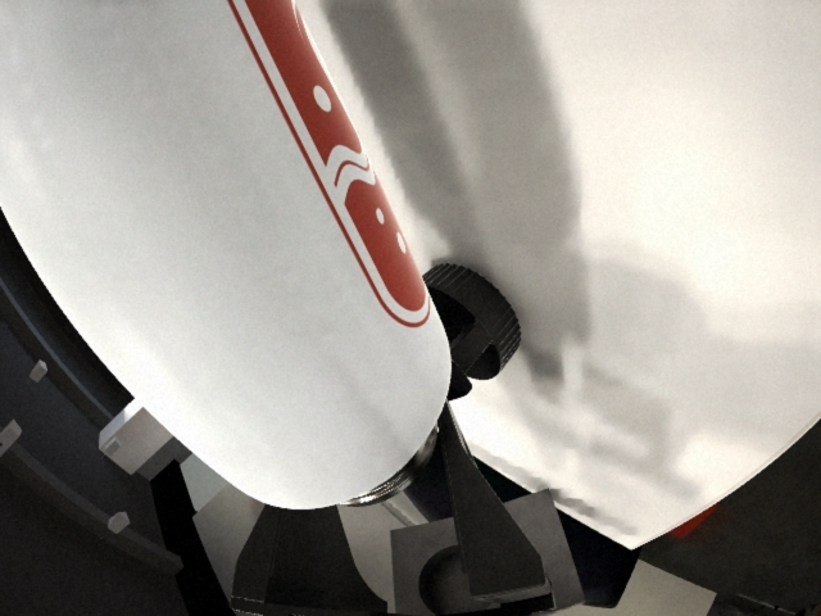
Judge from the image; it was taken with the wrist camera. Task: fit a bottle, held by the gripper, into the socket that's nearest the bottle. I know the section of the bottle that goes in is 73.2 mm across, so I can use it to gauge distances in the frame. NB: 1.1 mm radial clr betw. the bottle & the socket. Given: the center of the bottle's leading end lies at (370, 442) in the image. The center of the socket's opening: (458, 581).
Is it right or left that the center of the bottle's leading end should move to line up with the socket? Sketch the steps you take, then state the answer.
Leading end at (370, 442), socket at (458, 581)
Gap along the axis ≈ 228.3 mm
Pushed straight in, it lands at (480, 562)
Its miss has a component of 24.1 px right
Scale that way ≈ 1.1 px/mm
Offset = 24.1 / 1.1 = 21.9 mm
So: Left
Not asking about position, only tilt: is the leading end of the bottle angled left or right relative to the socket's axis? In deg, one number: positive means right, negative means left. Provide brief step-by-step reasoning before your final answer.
Leading end at (370, 442)
50 mm back along its center line: (301, 357)
If it were straight, that would be at (304, 358)
The difference has a component of 3.6 px left
At about 2.65 px/mm, that's 3.6 / 2.65 = 1.4 mm
Its tail end leans asin(1.4 / 50) = 2° that way, so its leading end points right
So: 2
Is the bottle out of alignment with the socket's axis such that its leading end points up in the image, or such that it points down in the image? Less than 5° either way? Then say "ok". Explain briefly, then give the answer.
Leading end at (370, 442)
50 mm back along its center line: (301, 357)
If it were straight, that would be at (304, 358)
The difference has a component of 2.1 px up in the image
At about 2.24 px/mm, that's 2.1 / 2.24 = 0.9 mm
Its tail end leans asin(0.9 / 50) = 1° that way, so its leading end points down in the image
So: ok
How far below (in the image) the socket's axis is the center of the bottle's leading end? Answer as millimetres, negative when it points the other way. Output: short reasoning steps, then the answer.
Leading end at (370, 442), socket at (458, 581)
Gap along the axis ≈ 228.3 mm
Pushed straight in, it lands at (480, 562)
Its miss has a component of 16.3 px up in the image
Scale that way ≈ 1.0 px/mm
Offset = 16.3 / 1.0 = 16.3 mm
So: -16.3
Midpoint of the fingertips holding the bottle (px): (372, 414)
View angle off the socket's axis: 17°
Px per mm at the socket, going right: 1.1
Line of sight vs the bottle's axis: 44°
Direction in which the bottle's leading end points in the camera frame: [0.37, 0.77, 0.52]
